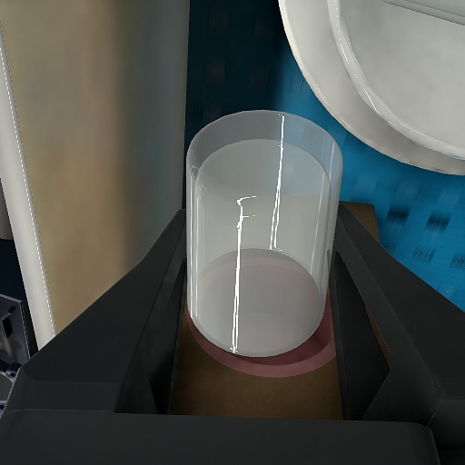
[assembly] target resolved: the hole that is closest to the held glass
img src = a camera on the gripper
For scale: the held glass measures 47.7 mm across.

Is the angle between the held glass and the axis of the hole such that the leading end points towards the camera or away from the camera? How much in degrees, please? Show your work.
Leading end at (255, 296)
50 mm back along its center line: (263, 187)
If it were straight, that would be at (265, 169)
The difference has a component of 15.2 px towards the camera
At about 1.77 px/mm, that's 15.2 / 1.77 = 8.6 mm
Its tail end leans asin(8.6 / 50) = 10° that way, so its leading end points away from the camera
=> 10° away
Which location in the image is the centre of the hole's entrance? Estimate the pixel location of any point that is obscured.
(268, 309)
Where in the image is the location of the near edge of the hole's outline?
(264, 365)
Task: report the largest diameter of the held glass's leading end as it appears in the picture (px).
137
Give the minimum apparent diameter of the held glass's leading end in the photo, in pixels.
111
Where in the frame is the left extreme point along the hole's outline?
(200, 302)
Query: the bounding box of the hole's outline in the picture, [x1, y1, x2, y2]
[199, 264, 337, 365]
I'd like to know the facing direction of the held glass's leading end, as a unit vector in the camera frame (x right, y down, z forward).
[0.00, 0.69, 0.72]
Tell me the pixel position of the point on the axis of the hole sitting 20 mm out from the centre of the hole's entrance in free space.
(272, 266)
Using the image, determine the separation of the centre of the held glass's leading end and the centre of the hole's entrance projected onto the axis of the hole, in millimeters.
5.4
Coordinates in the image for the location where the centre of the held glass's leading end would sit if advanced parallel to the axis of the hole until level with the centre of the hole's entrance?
(254, 307)
